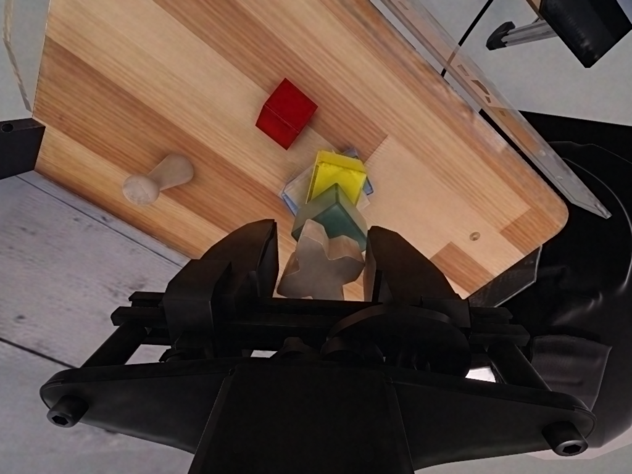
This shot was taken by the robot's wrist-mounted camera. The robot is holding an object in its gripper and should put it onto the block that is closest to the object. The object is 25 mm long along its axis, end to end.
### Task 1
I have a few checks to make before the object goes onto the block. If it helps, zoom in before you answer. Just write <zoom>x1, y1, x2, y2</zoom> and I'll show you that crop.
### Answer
<zoom>230, 120, 420, 310</zoom>
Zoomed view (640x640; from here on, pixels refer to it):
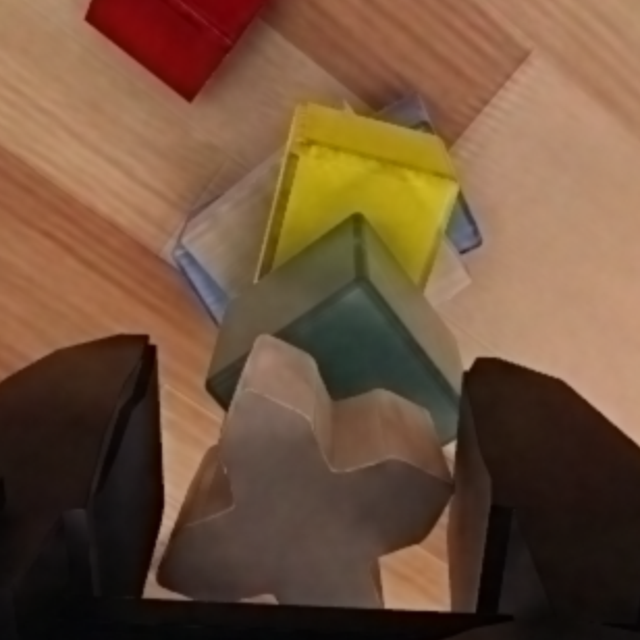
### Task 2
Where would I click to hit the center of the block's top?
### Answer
(341, 409)
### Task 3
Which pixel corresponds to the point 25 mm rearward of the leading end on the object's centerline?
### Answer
(302, 535)
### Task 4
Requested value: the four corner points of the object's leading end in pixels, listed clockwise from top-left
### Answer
(260, 330), (434, 409), (351, 565), (185, 493)
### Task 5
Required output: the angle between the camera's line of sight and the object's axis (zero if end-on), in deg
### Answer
20.4 degrees
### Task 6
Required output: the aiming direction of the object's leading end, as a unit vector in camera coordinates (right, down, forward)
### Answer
[0.04, -0.29, 0.96]
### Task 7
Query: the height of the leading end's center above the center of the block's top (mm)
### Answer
13.1 mm
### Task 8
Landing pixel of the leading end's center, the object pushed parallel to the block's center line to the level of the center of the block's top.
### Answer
(309, 402)
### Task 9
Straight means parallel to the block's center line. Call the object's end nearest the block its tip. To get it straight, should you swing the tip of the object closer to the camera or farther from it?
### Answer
closer
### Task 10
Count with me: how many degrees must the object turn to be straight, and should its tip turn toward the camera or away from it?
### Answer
13.1 degrees, toward the camera.
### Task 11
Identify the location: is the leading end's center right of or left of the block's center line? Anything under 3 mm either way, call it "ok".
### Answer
left
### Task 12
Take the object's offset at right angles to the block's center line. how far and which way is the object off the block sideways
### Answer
4.6 mm left
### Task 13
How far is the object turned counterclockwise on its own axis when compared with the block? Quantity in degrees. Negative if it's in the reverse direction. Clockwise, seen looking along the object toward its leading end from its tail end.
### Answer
28.1
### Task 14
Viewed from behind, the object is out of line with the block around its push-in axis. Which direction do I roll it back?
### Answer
Clockwise
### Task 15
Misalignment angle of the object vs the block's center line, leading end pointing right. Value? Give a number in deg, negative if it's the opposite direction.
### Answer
-0.1
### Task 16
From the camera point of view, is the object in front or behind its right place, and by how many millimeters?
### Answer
In front, 1.2 mm
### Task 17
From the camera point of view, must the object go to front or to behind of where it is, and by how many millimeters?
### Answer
To behind, 1.2 mm
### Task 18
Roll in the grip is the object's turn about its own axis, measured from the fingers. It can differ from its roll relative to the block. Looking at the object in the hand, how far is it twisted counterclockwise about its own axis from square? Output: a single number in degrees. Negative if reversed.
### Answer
-23.0
